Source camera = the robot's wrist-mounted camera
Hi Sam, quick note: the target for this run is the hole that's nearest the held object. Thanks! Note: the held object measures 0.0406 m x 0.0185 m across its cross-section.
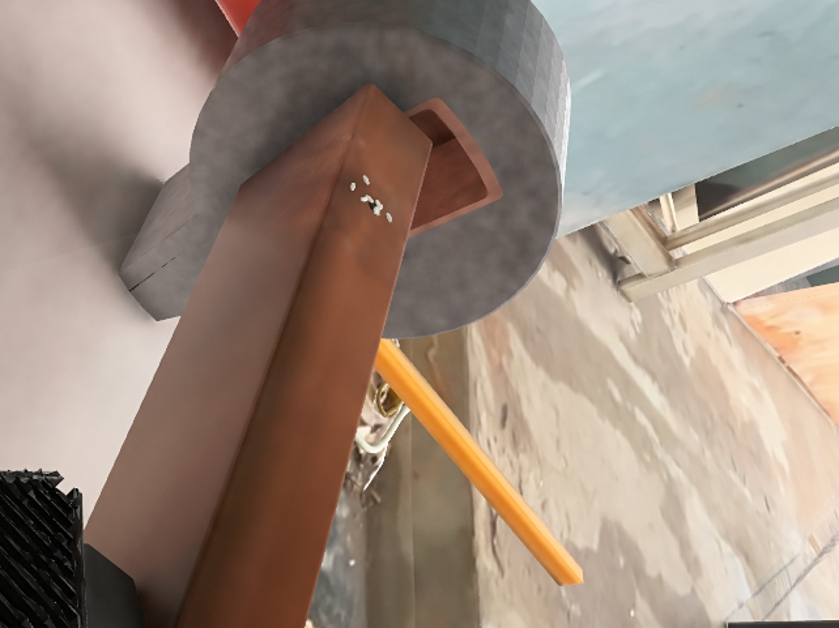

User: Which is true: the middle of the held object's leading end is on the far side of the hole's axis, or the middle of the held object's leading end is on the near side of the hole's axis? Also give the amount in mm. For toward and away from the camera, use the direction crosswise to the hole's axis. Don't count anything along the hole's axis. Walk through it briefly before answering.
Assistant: Leading end at x=333, y=166, hole at x=369, y=193
Gap along the axis ≈ 2.0 mm
Pushed straight in, it lands at x=334, y=161
Its miss has a component of 20.7 px to the near side
Scale that way ≈ 4.01 px/mm
Offset = 20.7 / 4.01 = 5.2 mm
Answer: near side, 5.2 mm

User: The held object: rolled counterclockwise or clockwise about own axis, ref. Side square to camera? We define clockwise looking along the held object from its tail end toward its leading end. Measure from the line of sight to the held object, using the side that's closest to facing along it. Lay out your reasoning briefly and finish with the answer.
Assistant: Across its leading end, its midline runs from x=301, y=136 to x=364, y=196
Square to the camera, that would run from x=290, y=151 to x=375, y=181
So it's rolled about 28° clockwise
Answer: clockwise

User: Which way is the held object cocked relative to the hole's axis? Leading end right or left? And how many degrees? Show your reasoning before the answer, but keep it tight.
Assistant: Leading end at x=333, y=166
50 mm back along its center line: x=278, y=316
If it were straight, that would be at x=282, y=315
The difference has a component of 3.3 px left
At about 5.66 px/mm, that's 3.3 / 5.66 = 0.6 mm
Its tail end leans asin(0.6 / 50) = 1° that way, so its leading end points right
Answer: right, 1°

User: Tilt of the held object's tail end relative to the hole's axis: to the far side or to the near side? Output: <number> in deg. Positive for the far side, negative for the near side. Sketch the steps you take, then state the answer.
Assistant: If it were straight, the held object would be seen about 34° from end-on
It's seen about 34° from end-on
Its tail end leans 34 - 34 = 0°
Answer: 0

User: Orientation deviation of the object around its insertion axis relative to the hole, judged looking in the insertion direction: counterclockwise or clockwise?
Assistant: counterclockwise

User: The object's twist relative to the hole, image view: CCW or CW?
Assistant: CCW

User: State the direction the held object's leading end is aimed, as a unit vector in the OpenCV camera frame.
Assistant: [0.25, -0.57, 0.79]

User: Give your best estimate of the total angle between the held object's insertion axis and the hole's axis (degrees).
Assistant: 1°
